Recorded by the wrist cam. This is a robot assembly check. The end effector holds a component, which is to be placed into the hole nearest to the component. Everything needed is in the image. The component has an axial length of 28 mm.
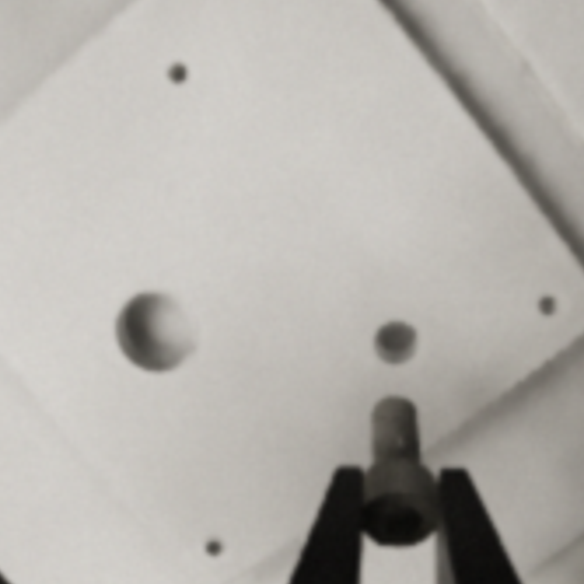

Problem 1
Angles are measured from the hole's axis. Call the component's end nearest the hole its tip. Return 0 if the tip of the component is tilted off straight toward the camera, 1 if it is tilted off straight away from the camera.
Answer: 0
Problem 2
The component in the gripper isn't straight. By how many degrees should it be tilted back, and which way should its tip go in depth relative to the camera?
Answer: 16°, tip away from the camera
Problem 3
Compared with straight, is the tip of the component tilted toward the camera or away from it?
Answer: The tip is tilted 16° toward the camera.
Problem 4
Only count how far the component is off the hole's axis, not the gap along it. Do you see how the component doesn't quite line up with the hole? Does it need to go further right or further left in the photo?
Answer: It needs to go further right.
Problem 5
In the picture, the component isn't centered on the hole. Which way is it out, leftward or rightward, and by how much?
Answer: Leftward, 1.8 mm
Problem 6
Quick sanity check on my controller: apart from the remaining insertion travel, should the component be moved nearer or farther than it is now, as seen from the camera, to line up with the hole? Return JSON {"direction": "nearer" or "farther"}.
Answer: {"direction": "nearer"}
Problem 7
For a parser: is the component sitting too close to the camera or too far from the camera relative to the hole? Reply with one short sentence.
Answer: It is too far from the camera.
